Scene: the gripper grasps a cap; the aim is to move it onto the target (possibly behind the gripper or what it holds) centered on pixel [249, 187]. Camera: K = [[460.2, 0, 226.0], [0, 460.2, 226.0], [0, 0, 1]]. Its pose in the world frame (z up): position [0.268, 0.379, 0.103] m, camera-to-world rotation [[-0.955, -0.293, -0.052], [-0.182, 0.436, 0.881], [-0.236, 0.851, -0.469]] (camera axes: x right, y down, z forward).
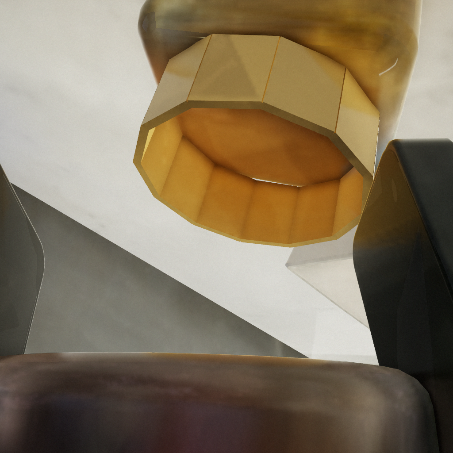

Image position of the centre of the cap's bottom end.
[196, 369]
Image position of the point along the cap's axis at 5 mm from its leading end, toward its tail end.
[193, 419]
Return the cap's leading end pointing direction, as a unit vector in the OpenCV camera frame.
[0.02, -0.93, 0.36]
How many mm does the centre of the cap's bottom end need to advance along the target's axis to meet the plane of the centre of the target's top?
31.5 mm
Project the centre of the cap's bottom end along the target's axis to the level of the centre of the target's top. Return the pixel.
[255, 145]
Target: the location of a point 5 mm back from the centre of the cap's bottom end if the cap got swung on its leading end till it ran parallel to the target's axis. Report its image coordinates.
[183, 417]
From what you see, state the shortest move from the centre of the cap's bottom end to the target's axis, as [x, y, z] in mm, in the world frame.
[-1.5, 10.7, 0.0]
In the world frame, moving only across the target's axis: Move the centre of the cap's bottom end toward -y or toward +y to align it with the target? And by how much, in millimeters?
10.7 mm +y
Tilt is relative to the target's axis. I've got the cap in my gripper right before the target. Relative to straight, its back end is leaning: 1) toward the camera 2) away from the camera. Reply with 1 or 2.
2
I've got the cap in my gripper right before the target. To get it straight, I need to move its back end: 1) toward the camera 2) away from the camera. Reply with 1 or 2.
1
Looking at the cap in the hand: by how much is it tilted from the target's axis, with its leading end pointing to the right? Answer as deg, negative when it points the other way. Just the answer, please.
-13
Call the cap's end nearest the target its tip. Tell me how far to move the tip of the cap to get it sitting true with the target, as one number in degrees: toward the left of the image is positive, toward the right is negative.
-13°
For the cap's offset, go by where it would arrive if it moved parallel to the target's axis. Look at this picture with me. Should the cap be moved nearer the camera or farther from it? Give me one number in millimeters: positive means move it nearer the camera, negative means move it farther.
-10.8 mm
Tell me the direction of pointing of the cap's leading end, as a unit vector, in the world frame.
[0.23, -0.10, -0.97]
